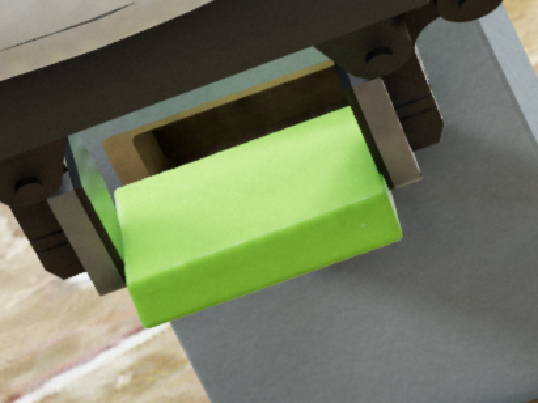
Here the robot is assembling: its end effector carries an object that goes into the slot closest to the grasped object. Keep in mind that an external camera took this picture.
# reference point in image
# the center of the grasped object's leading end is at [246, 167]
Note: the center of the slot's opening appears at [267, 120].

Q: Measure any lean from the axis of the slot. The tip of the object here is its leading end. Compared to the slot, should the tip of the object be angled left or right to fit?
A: Right.

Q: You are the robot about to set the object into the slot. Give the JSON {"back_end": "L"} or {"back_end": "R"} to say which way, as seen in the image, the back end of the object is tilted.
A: {"back_end": "R"}

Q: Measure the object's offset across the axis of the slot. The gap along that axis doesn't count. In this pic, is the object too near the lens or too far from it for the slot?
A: Too far

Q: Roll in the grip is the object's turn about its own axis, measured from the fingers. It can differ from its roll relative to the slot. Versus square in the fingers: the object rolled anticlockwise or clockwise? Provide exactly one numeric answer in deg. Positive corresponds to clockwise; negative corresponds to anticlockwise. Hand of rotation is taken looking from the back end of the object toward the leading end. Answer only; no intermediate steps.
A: 0

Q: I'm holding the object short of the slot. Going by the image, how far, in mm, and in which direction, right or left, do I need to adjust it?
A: 1.4 mm, right

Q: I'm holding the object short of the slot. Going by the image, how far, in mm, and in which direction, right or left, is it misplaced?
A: 1.4 mm, left

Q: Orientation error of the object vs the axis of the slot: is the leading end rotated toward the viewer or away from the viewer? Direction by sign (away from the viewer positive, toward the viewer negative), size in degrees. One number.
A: 11

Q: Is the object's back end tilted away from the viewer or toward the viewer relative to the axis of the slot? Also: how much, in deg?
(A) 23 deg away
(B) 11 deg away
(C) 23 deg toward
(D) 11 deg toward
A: D

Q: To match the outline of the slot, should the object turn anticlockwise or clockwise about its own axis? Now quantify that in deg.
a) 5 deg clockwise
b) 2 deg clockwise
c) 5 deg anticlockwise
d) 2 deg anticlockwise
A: c

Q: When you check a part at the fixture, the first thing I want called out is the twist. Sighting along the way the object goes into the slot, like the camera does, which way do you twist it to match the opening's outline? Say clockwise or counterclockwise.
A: counterclockwise

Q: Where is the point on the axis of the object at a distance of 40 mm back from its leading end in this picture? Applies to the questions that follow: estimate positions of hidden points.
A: [259, 246]

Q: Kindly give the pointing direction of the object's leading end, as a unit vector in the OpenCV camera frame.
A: [-0.07, -0.36, 0.93]

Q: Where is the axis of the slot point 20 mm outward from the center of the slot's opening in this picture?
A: [252, 172]

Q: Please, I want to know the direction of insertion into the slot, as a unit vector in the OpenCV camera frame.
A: [0.13, -0.49, 0.86]

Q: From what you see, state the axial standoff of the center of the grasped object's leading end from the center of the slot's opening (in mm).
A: 11.6 mm

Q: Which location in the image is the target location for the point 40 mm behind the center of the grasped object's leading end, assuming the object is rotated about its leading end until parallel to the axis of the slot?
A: [215, 274]

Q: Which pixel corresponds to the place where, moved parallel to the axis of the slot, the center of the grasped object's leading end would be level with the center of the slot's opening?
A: [254, 137]

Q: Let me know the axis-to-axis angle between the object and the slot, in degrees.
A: 14 deg
